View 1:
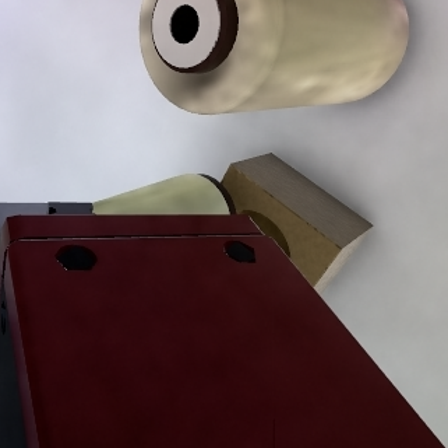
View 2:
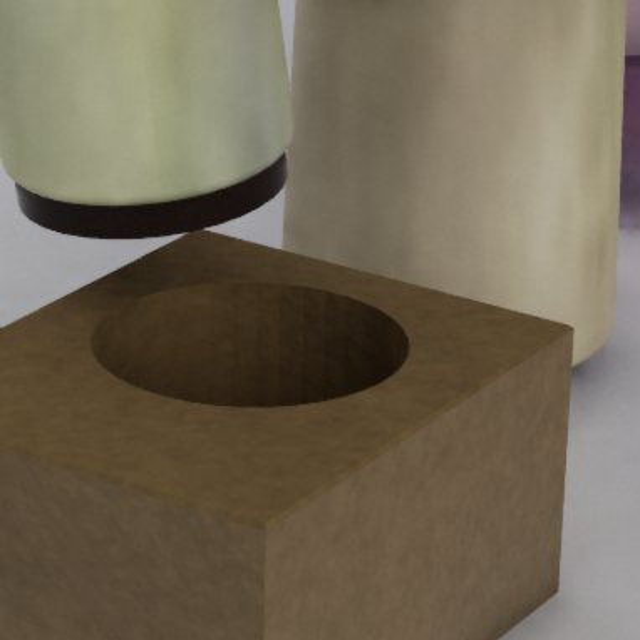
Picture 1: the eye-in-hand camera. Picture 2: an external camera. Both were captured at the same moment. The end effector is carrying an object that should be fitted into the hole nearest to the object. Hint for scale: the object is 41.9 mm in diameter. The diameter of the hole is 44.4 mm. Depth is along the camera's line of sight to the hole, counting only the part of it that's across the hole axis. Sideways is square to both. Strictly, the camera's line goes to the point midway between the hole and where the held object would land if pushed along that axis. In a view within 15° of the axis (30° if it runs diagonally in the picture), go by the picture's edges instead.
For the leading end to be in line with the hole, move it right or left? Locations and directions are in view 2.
Right
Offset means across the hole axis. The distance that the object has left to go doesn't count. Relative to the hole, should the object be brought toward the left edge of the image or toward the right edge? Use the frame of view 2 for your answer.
It should be brought toward the right edge.
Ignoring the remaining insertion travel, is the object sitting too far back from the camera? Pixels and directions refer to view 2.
Yes.
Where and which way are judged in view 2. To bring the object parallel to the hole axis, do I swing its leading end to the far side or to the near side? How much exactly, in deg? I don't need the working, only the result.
2 degrees to the near side
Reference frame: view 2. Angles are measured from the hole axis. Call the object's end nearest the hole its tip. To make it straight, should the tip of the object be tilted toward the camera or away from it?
The tip should be tilted 2° toward the camera.
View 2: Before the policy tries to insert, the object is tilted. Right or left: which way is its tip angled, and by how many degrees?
Right, 7 degrees
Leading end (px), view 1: (205, 213)
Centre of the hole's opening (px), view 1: (248, 253)
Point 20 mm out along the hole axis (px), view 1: (227, 265)
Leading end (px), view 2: (153, 184)
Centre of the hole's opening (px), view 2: (250, 341)
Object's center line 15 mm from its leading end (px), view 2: (141, 87)
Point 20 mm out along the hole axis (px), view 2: (253, 208)
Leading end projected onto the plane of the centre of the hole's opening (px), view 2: (152, 279)
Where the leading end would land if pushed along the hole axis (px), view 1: (221, 207)
